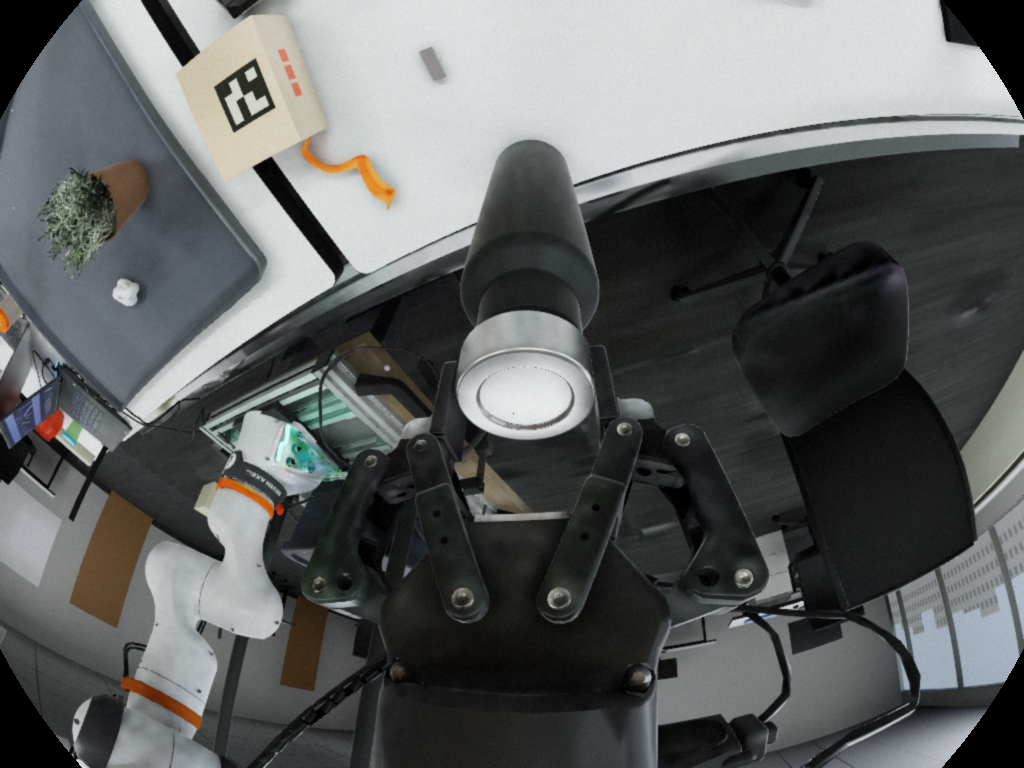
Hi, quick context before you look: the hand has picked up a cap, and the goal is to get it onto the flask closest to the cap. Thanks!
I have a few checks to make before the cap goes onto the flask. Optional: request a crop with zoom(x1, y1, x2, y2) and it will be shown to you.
zoom(440, 250, 650, 460)
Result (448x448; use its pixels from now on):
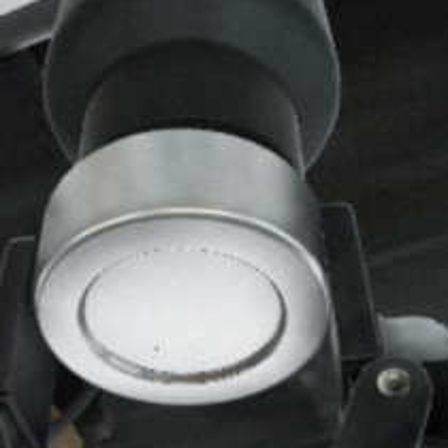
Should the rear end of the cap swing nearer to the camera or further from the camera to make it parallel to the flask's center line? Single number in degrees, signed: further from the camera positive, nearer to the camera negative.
-1
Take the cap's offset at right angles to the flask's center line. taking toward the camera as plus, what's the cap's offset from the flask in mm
-2.4 mm
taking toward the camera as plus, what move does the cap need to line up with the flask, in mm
+2.4 mm
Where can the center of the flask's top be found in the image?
(189, 212)
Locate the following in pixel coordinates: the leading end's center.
(183, 239)
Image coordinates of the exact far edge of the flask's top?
(187, 293)
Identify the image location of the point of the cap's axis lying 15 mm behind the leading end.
(183, 295)
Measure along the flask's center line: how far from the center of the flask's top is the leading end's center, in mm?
5.3 mm
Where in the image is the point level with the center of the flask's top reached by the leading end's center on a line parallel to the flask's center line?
(184, 221)
